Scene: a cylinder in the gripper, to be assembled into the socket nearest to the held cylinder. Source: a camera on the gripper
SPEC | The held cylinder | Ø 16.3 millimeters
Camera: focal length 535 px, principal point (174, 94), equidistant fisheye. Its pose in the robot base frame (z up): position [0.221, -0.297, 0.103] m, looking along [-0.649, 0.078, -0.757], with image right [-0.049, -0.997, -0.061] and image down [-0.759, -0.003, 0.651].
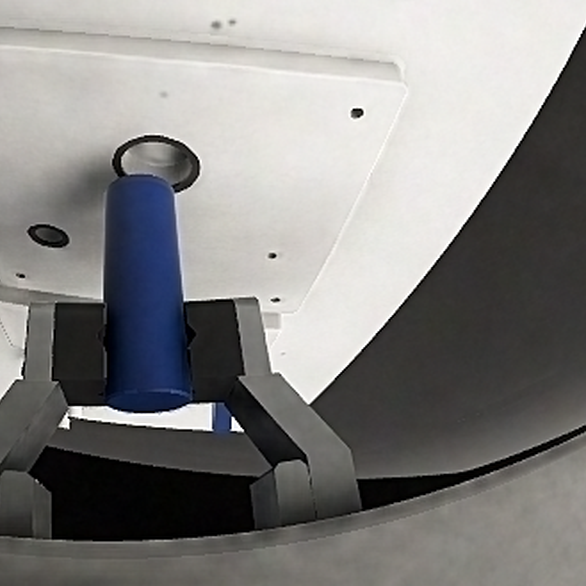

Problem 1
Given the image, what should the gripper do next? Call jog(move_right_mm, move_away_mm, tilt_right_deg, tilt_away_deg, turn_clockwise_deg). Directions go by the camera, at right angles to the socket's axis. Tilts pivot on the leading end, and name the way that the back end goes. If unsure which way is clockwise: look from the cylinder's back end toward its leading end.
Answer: jog(3.2, 1.6, -7, 0, 0)
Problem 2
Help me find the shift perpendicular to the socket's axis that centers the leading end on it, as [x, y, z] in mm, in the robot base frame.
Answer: [-2.1, -2.9, 0.0]
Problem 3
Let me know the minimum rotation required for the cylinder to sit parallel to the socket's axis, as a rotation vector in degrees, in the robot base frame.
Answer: [-7, 1, 0]
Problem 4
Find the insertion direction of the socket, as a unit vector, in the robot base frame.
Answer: [0.00, 0.00, -1.00]
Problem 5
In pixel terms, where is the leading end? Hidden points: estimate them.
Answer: (139, 194)
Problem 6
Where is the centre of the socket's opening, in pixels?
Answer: (156, 166)
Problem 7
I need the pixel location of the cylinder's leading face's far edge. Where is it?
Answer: (137, 214)
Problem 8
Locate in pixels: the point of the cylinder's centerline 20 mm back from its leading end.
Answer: (142, 268)
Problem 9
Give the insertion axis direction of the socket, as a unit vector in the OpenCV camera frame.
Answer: [0.06, -0.65, 0.76]
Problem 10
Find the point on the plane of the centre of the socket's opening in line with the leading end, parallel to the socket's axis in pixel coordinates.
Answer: (144, 160)
